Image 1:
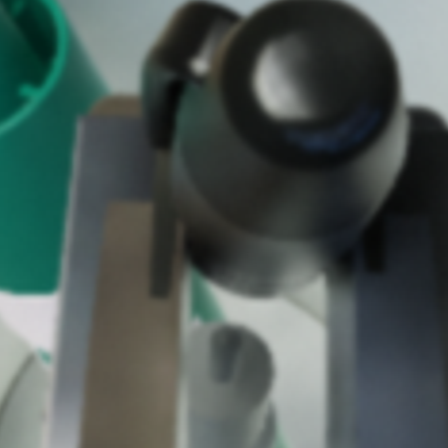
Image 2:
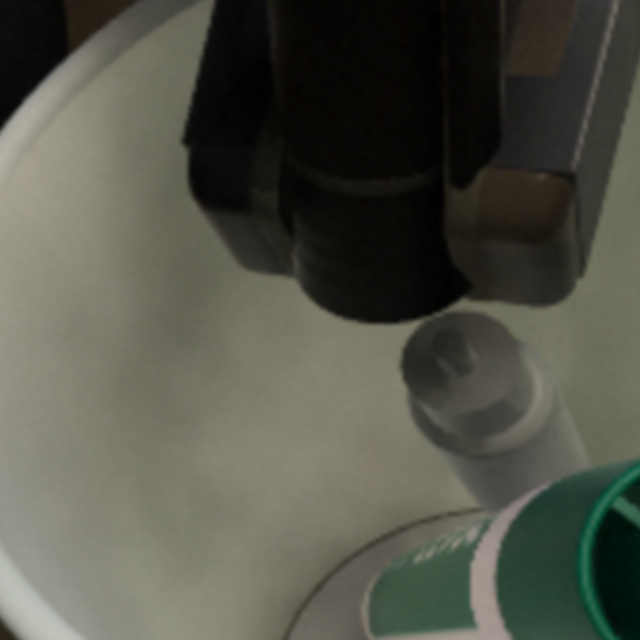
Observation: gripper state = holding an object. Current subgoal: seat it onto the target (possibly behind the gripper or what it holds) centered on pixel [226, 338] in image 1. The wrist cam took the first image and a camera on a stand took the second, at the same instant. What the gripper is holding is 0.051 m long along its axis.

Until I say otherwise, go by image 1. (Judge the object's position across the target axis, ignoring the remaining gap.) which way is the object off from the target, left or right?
right
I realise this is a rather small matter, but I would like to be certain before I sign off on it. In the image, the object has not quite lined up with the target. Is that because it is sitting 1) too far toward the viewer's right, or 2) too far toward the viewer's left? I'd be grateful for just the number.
1
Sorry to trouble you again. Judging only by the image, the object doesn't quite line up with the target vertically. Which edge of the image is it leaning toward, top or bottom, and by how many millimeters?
Top, 6 mm
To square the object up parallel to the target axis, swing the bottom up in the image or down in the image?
Down
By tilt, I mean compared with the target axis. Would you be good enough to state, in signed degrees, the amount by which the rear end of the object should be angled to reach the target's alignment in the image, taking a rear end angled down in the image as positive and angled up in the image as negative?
-7°
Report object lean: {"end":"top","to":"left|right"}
{"end":"top","to":"left"}
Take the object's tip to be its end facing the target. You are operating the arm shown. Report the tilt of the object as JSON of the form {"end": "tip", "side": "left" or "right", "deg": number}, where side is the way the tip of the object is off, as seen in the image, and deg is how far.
{"end": "tip", "side": "right", "deg": 2}
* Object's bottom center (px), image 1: (261, 210)
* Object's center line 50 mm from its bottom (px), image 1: (308, 73)
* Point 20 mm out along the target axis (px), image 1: (240, 293)
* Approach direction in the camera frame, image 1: [-0.09, 0.29, 0.95]
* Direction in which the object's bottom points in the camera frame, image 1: [-0.06, 0.17, 0.98]
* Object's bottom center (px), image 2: (387, 257)
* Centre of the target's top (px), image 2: (448, 337)
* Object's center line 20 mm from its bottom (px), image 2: (376, 48)
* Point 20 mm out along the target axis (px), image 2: (428, 191)
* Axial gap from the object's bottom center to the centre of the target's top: 20 mm
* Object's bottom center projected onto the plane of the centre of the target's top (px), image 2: (411, 396)
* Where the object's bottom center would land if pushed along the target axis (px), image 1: (245, 267)
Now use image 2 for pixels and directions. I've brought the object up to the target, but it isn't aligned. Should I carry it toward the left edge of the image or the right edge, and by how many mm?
The right edge, 3 mm
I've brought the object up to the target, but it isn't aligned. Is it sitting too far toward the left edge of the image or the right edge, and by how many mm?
The left edge, 3 mm
